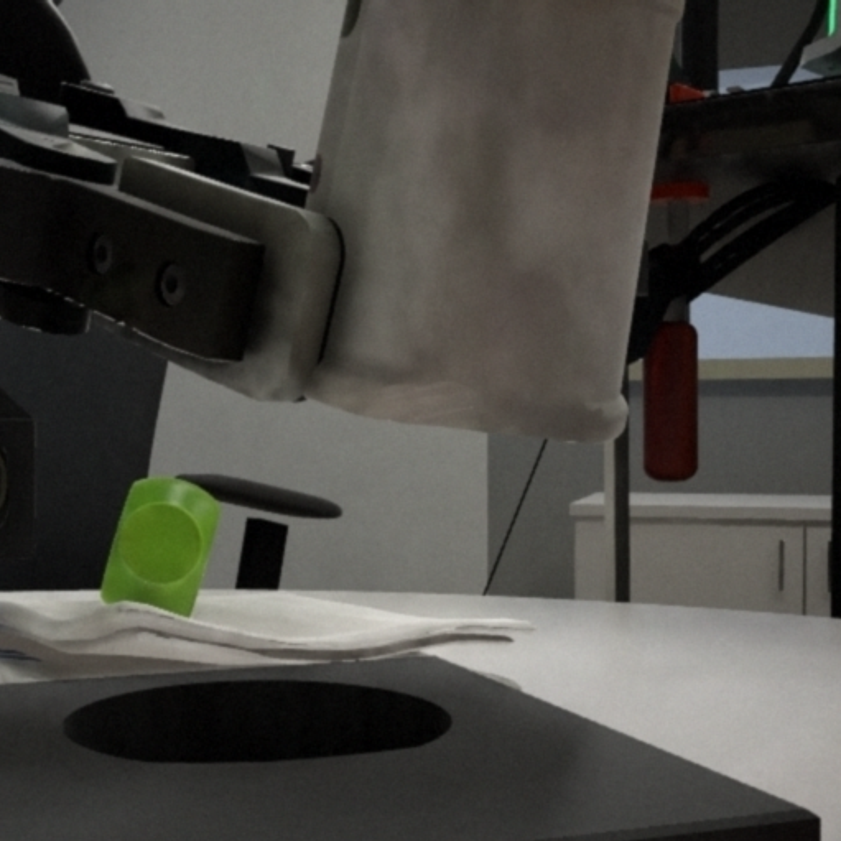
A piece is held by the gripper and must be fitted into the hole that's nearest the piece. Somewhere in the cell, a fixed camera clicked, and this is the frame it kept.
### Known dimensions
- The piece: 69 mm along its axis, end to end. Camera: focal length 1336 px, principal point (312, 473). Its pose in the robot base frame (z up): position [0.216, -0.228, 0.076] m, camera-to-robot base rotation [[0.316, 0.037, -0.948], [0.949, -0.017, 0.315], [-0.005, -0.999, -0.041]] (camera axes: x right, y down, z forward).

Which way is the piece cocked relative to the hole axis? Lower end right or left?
Left

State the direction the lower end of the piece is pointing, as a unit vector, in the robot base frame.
[-0.26, -0.10, -0.96]

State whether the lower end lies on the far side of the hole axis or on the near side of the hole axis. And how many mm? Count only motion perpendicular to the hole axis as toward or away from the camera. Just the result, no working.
11.1 mm to the far side

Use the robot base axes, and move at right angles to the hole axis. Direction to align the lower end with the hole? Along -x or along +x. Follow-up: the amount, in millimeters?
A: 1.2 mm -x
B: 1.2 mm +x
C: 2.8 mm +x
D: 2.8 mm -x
C

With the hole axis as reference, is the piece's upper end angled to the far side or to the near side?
Near side

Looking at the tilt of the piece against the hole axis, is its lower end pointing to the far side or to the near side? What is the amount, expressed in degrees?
12° to the far side

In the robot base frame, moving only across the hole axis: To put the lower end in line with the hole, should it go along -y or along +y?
-y

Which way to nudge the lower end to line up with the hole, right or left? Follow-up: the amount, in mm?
22.3 mm left

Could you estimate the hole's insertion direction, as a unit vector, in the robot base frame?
[0.00, 0.00, -1.00]

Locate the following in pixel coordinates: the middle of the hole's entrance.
(257, 717)

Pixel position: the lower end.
(441, 401)

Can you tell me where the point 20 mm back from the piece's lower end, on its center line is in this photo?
(473, 240)

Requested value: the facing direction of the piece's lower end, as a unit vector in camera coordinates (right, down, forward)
[-0.17, 0.95, 0.25]

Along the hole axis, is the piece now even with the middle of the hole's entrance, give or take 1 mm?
No

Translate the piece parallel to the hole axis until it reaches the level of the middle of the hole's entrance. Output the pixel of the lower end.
(441, 698)

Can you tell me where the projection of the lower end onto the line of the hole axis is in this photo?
(255, 401)

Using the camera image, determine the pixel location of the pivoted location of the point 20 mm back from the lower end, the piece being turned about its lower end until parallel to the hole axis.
(441, 239)

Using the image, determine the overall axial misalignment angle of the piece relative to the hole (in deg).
16
